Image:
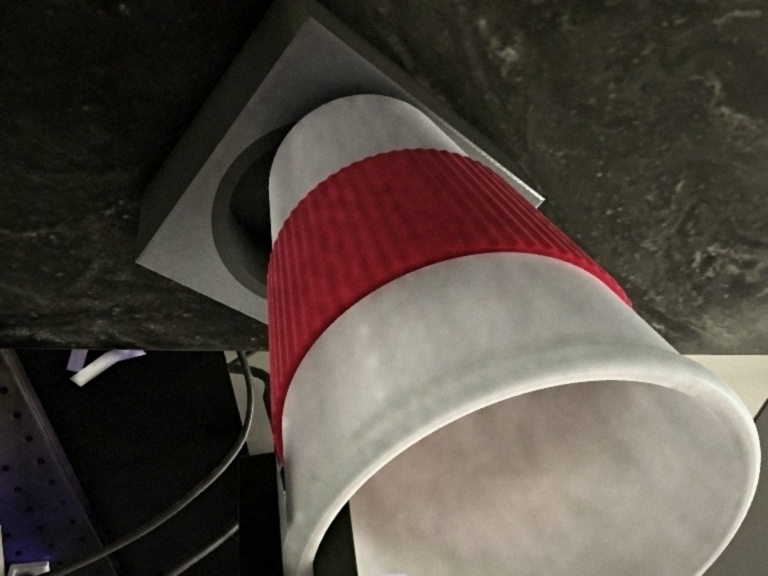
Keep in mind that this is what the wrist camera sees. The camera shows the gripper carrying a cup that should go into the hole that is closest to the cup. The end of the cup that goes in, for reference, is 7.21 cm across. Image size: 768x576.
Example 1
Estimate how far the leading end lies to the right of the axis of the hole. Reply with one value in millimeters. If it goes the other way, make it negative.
+18.8
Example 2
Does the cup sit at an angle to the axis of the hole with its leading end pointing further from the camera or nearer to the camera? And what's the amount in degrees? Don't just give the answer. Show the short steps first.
If it were straight, the cup would be seen about 29° from end-on
It's seen about 27° from end-on
Its rear end leans 29 - 27 = 2° nearer to the camera, so its leading end points further from the camera
Final answer: further, 2°
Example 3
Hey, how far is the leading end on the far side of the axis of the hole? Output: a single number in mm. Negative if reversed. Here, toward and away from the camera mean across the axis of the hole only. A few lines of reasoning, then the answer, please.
Leading end at [361, 184], hole at [322, 221]
Gap along the axis ≈ 6.8 mm
Pushed straight in, it lands at [357, 176]
Its miss has a component of 30.3 px nearer to the camera
Scale that way ≈ 2.29 px/mm
Offset = 30.3 / 2.29 = 13.2 mm
Final answer: -13.2
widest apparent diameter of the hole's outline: 188 px
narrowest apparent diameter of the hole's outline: 161 px
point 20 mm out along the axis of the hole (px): [331, 248]
